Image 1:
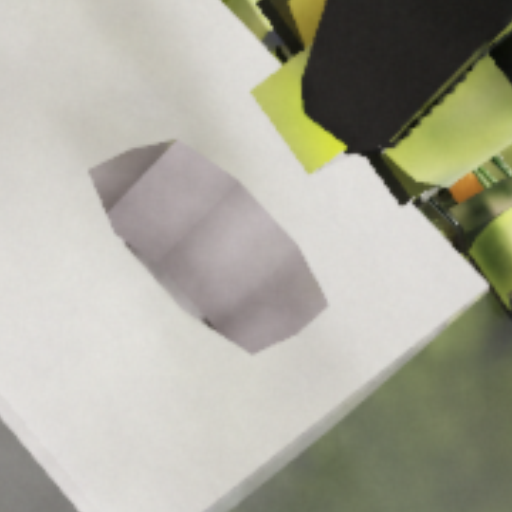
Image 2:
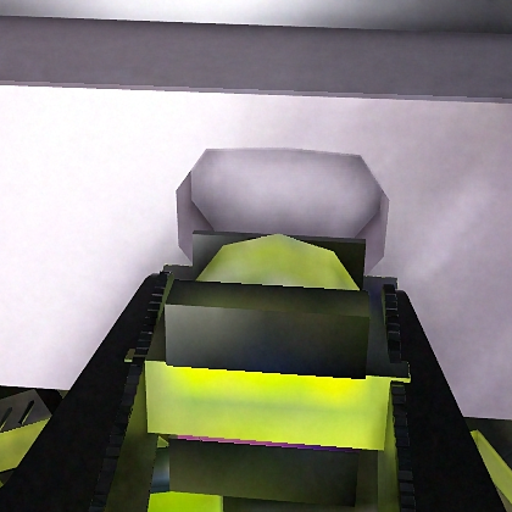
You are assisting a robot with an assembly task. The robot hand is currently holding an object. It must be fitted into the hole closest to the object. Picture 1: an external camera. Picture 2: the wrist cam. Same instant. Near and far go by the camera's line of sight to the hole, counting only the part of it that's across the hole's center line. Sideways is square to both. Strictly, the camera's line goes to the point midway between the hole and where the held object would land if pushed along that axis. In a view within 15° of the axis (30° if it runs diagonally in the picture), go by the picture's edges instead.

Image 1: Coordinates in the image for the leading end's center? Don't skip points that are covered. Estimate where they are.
[333, 112]
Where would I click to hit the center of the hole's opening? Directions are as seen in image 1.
[212, 240]
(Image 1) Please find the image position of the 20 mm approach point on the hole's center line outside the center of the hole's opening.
[380, 73]
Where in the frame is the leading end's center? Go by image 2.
[278, 302]
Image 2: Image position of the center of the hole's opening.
[280, 223]
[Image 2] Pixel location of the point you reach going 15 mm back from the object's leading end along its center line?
[267, 382]
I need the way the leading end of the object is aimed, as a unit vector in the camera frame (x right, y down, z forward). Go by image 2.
[0.11, -0.39, 0.91]
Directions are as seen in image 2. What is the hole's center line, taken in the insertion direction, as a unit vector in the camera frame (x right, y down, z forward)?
[0.10, -0.52, 0.85]
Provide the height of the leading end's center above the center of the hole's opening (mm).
15.3 mm
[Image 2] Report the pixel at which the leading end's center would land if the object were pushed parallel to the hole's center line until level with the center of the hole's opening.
[286, 226]
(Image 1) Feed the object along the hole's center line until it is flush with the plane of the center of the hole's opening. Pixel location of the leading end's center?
[207, 238]
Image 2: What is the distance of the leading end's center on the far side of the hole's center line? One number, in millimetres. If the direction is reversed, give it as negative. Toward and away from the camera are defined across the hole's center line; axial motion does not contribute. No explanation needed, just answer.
0.3
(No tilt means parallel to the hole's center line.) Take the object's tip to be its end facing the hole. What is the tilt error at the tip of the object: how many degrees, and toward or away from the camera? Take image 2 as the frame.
8° away from the camera
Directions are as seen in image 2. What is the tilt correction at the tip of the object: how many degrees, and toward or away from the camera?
8° toward the camera
